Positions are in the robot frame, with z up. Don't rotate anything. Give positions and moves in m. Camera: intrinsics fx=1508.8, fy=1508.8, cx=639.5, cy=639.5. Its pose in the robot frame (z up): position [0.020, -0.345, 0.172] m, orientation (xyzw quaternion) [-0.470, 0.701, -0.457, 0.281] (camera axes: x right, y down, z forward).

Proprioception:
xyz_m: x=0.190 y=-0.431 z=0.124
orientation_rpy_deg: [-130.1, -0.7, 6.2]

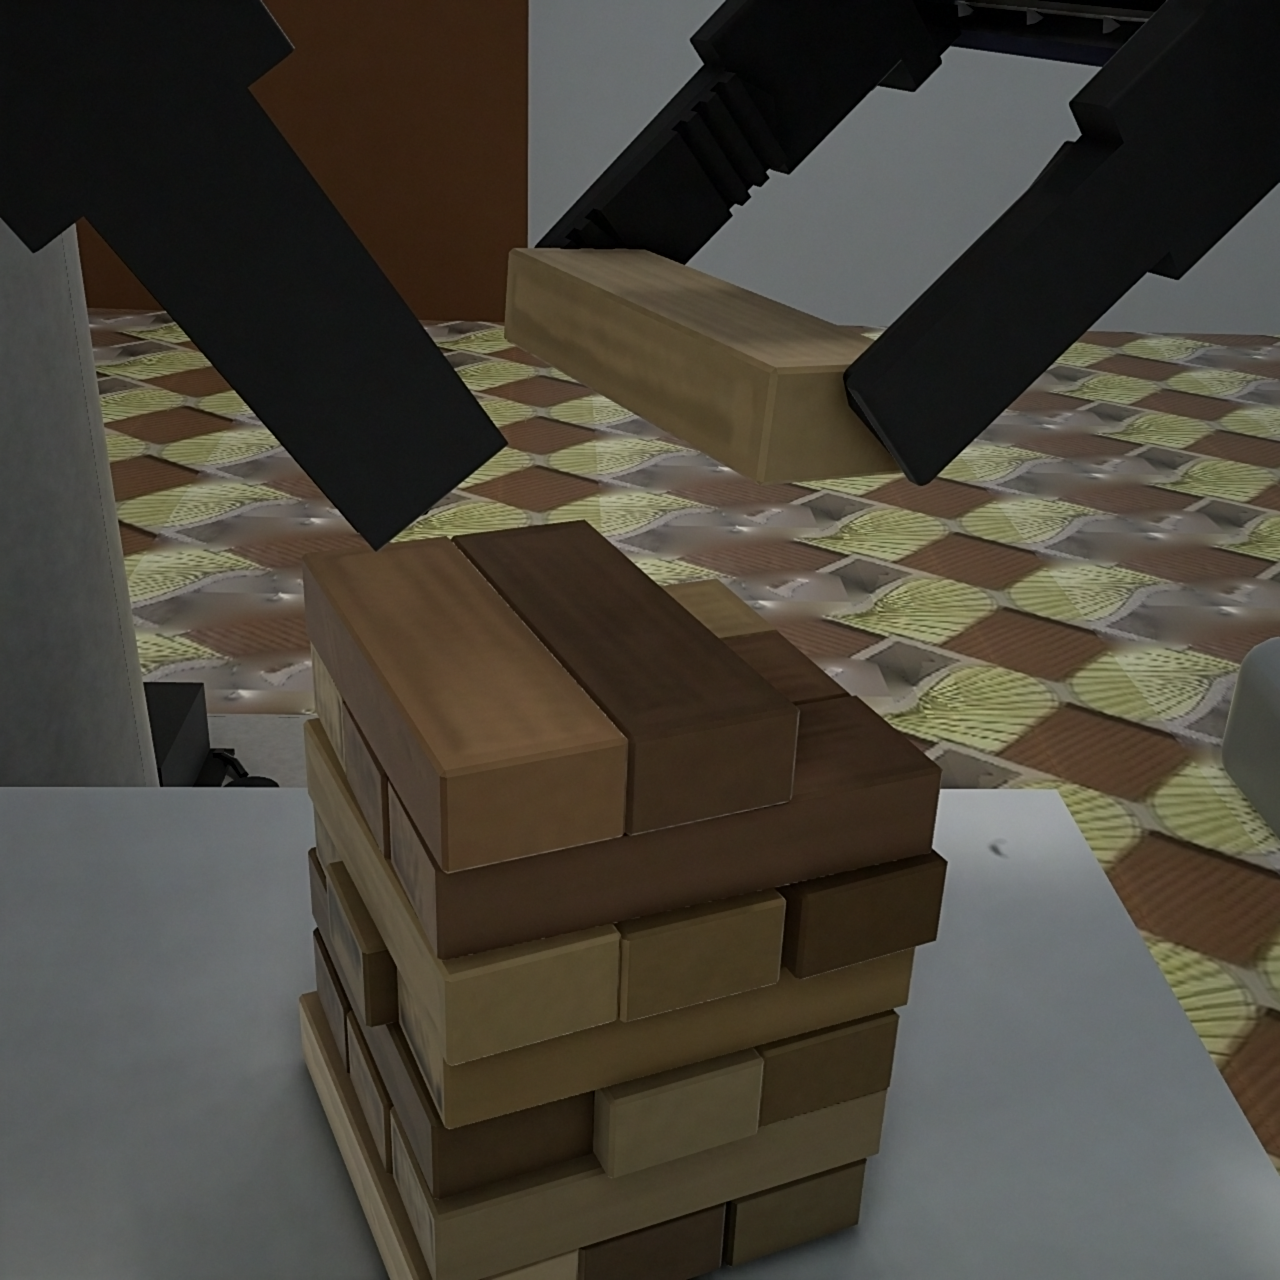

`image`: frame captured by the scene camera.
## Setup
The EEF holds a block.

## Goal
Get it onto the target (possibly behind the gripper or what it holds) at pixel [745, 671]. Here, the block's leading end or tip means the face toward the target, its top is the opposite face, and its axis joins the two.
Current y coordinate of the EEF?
-0.431 m
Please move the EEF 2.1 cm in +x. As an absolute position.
x=0.211 y=-0.431 z=0.124
